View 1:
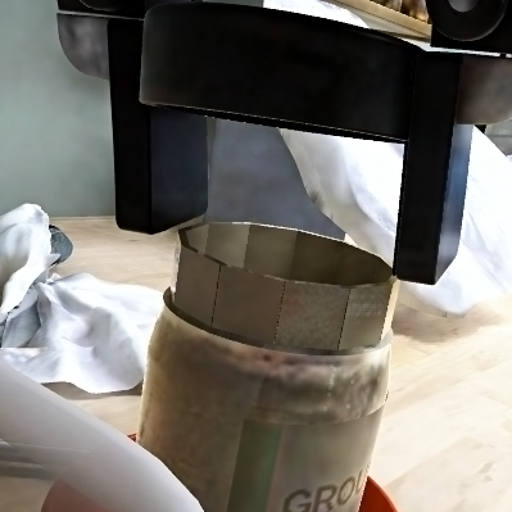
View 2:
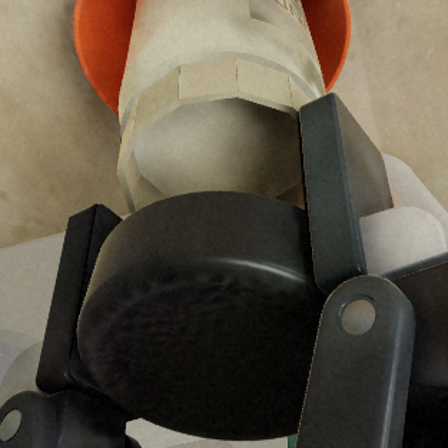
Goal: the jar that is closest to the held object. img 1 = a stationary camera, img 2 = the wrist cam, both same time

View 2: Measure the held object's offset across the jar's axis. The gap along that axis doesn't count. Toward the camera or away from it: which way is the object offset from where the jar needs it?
Away

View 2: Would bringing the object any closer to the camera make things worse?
No

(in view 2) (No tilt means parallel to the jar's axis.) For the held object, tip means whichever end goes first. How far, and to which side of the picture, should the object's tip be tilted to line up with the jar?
6° to the left

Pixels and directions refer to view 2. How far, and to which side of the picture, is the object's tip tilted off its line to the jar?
6° to the right
